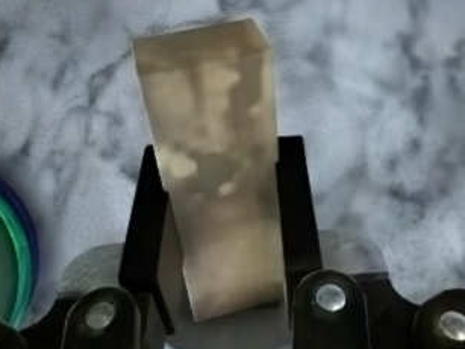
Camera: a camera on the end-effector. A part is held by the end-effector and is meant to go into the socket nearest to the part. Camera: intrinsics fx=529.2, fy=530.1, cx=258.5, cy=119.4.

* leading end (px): [235, 288]
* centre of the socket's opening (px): [233, 285]
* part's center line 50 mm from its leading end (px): [214, 146]
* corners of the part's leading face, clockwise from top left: [186, 279], [272, 256], [287, 297], [195, 323]
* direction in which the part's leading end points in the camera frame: [0.07, 0.81, 0.59]
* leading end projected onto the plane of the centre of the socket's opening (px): [236, 292]
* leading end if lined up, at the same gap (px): [232, 280]

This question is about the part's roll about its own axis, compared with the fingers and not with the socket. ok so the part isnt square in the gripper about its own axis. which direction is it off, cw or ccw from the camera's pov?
ccw

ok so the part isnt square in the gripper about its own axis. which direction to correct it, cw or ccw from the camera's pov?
cw

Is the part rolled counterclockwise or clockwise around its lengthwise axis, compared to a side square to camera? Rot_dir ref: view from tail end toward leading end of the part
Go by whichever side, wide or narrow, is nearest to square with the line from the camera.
counterclockwise

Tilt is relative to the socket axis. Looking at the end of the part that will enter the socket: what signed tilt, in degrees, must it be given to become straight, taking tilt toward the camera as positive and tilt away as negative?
5°

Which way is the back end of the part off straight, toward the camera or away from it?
Toward the camera, by 5°.

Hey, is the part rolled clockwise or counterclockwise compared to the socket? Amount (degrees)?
counterclockwise, 19°

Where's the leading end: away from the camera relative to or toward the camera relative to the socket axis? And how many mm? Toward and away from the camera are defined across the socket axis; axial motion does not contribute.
toward, 2.9 mm
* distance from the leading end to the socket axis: 3.0 mm
